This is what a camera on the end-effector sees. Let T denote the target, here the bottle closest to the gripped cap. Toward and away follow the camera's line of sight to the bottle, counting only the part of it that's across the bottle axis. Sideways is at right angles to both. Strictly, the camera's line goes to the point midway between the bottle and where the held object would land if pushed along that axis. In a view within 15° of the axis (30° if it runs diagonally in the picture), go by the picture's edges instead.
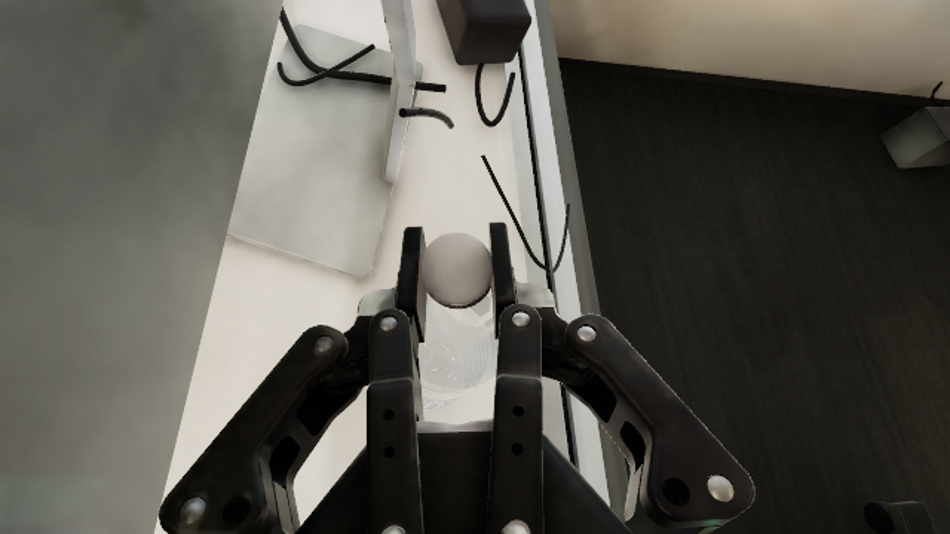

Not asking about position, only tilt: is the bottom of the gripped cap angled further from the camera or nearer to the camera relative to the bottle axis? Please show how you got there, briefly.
Bottom at x=458, y=273
10 mm back along its center line: x=457, y=269
If it were straight, that would be at x=463, y=263
The difference has a component of 8.1 px nearer to the camera
At about 2.54 px/mm, that's 8.1 / 2.54 = 3.2 mm
Its top leans asin(3.2 / 10) = 19° that way, so its bottom points further from the camera
Answer: Further
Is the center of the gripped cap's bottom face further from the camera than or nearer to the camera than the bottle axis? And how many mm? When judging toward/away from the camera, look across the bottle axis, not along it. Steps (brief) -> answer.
Bottom at x=458, y=273, bottle at x=476, y=293
Gap along the axis ≈ 6.6 mm
Pushed straight on, it lands at x=455, y=278
Its miss has a component of 2.5 px further from the camera
Scale that way ≈ 2.36 px/mm
Offset = 2.5 / 2.36 = 1.1 mm
Answer: Further, 1.1 mm
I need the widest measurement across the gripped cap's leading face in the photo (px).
72 px
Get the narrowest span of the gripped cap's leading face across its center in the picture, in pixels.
71 px
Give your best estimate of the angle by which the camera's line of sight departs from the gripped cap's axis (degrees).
7°
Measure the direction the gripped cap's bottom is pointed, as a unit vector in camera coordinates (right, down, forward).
[0.00, 0.13, 0.99]
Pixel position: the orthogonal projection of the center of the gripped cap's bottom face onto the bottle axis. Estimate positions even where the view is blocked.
x=479, y=288
